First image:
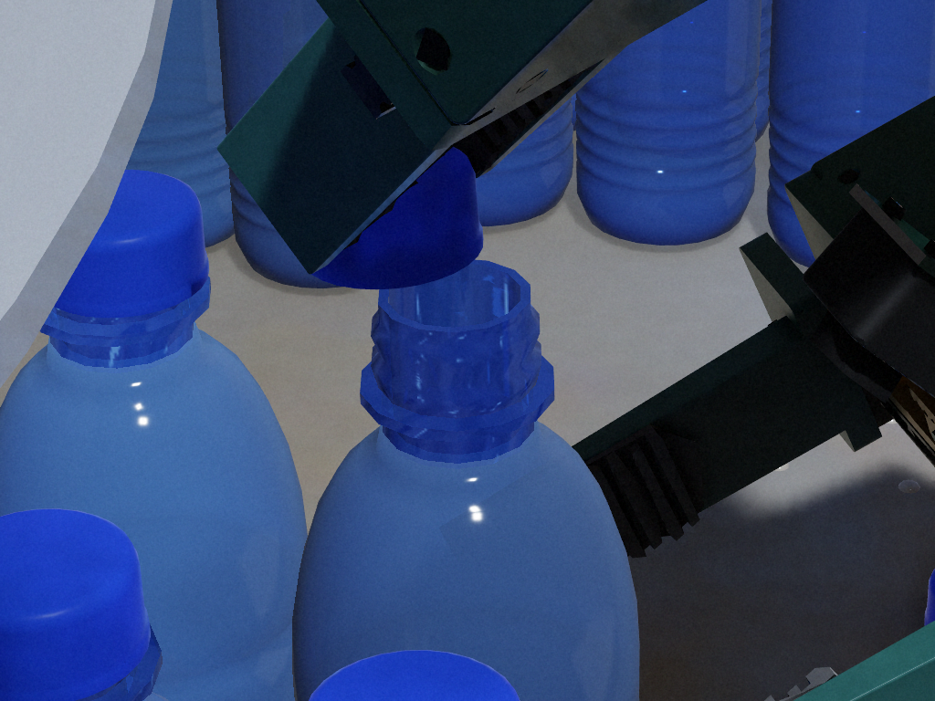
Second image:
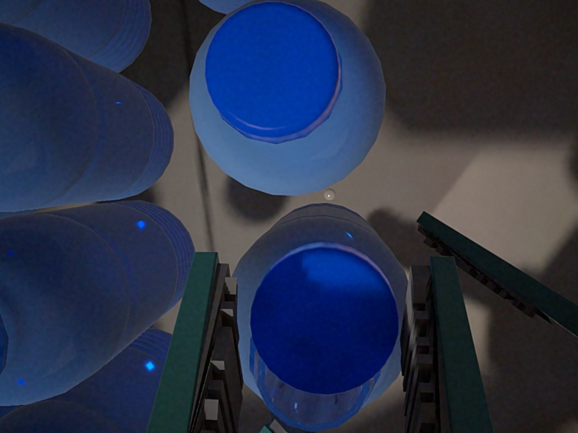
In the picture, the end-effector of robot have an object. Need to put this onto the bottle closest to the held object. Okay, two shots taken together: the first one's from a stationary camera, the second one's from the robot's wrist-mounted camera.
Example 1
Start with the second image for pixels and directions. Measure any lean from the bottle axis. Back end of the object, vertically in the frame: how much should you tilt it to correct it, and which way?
4°, down
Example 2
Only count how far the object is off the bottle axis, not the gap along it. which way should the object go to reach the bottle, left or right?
left
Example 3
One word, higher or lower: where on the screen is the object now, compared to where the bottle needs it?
higher
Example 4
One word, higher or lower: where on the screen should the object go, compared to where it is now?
lower
